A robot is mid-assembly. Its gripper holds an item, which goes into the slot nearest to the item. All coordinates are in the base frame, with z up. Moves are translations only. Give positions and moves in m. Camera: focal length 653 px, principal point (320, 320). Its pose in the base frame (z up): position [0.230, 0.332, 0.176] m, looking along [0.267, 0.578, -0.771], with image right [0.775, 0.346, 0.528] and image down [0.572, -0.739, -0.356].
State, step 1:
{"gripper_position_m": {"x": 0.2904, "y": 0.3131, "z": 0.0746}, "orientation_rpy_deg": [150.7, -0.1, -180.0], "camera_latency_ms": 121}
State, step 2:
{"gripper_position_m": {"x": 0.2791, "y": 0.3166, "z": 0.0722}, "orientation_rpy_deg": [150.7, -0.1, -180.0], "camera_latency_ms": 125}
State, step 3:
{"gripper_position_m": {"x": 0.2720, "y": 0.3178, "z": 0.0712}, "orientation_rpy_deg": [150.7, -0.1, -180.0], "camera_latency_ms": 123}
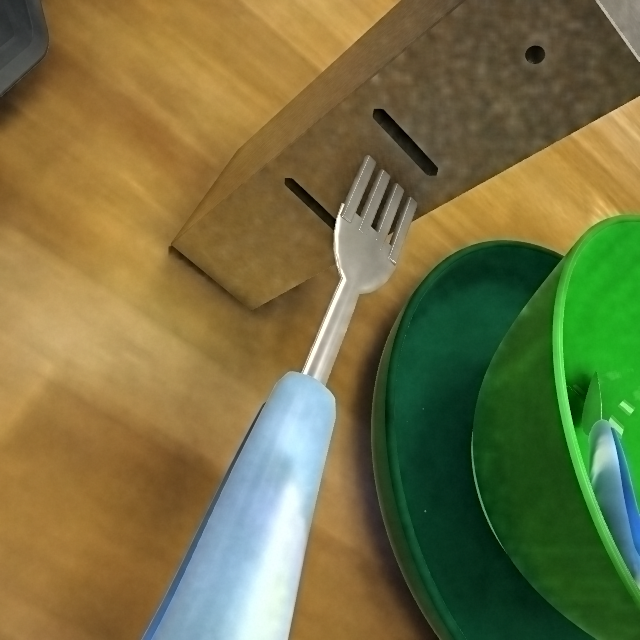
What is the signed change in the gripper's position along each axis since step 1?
{"x": -0.0184, "y": 0.0047, "z": -0.0034}
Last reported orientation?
[150.7, -0.1, -180.0]
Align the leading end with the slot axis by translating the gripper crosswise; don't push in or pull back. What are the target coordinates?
{"x": 0.2681, "y": 0.3178, "z": 0.0803}
